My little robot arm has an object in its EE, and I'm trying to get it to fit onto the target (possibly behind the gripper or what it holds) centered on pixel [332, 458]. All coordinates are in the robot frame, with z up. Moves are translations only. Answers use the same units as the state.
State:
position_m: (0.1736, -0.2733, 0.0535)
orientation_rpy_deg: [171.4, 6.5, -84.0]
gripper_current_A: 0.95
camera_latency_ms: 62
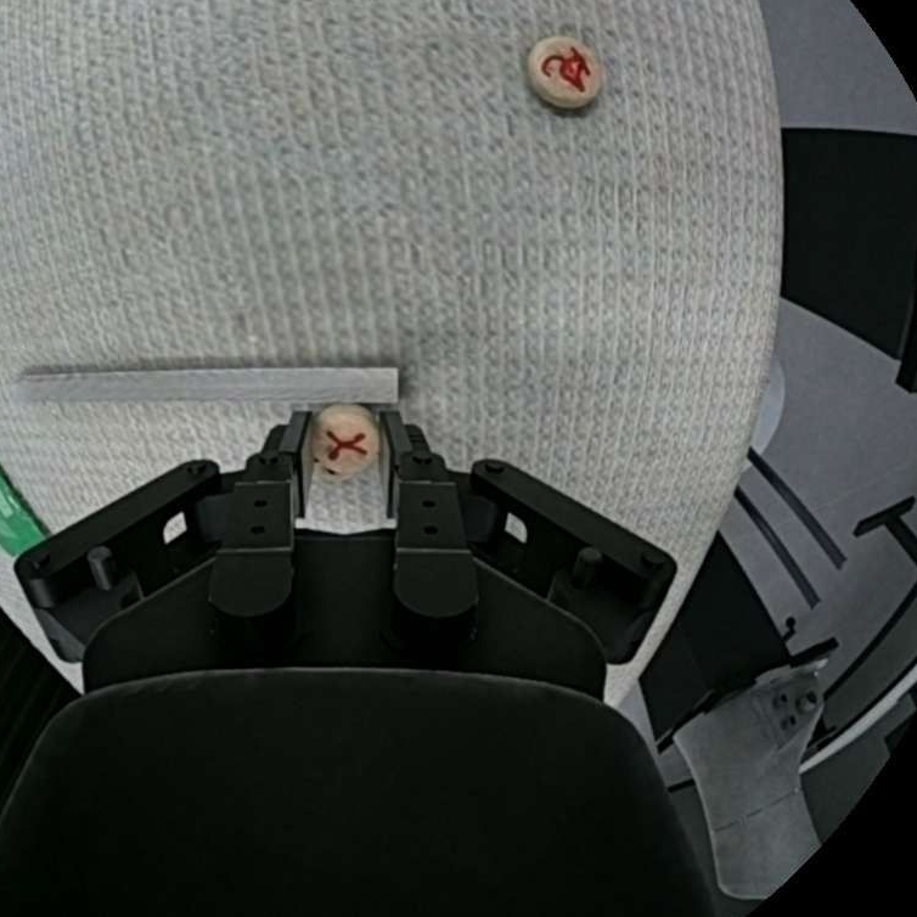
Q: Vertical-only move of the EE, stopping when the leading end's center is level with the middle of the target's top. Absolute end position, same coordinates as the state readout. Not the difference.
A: (0.1736, -0.2733, 0.0488)
